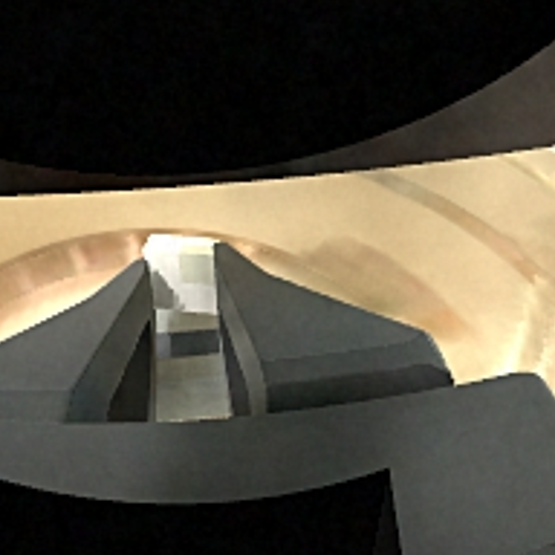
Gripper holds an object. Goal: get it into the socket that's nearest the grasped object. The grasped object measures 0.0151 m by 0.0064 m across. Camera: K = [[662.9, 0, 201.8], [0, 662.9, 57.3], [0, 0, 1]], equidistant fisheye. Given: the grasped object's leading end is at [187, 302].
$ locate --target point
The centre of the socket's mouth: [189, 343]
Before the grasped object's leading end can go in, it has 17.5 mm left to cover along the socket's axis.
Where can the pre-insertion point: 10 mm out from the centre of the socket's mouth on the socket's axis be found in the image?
[185, 310]
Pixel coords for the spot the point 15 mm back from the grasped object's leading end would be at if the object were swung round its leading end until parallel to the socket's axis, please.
[181, 243]
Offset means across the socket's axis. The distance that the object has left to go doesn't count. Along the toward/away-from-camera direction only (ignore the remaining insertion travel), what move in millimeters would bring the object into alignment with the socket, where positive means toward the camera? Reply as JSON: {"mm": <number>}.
{"mm": -8.2}
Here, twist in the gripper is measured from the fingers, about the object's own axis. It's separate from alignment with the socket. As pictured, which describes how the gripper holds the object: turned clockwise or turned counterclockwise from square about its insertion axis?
It's held turned clockwise from square.
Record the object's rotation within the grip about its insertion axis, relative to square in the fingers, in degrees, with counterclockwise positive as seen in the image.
-15.7°
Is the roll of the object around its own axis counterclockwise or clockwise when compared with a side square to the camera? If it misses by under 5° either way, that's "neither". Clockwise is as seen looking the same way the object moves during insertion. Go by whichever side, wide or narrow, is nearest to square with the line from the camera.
Clockwise
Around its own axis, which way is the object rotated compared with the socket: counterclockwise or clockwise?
Clockwise
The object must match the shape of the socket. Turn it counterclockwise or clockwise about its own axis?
Counterclockwise
